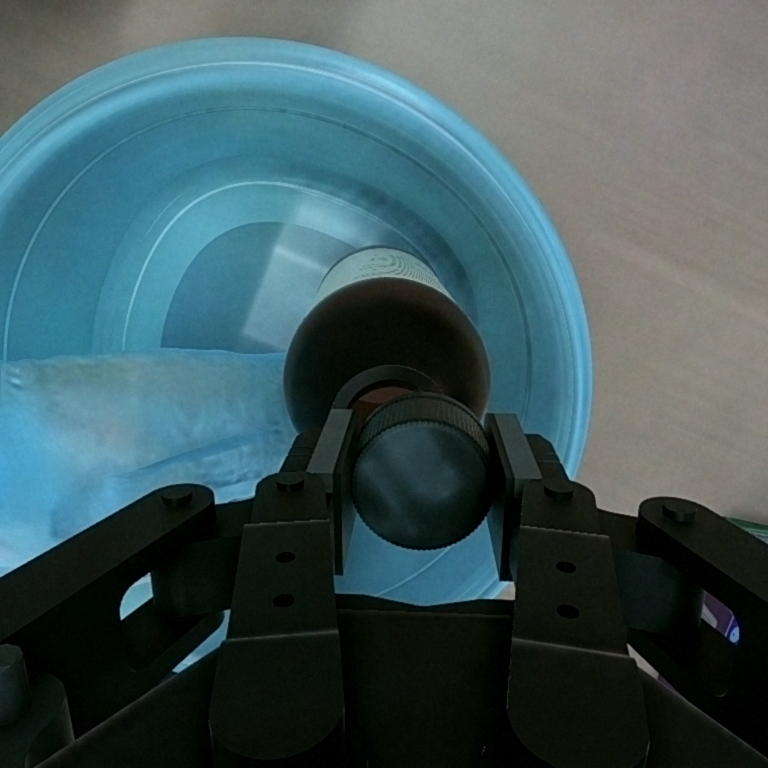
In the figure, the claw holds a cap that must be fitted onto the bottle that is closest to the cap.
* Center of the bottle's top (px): (390, 424)
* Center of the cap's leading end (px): (422, 455)
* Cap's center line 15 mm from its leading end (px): (422, 483)
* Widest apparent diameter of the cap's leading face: 134 px
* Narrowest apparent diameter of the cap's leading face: 123 px
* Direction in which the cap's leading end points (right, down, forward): [0.06, -0.29, 0.96]
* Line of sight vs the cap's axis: 23°
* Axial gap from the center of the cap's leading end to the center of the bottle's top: 22.6 mm
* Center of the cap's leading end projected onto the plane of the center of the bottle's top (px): (416, 421)

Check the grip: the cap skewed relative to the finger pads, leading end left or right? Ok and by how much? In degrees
0°

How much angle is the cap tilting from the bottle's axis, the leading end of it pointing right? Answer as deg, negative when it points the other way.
4

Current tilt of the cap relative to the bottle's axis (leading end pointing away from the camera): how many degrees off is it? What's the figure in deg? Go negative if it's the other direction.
1
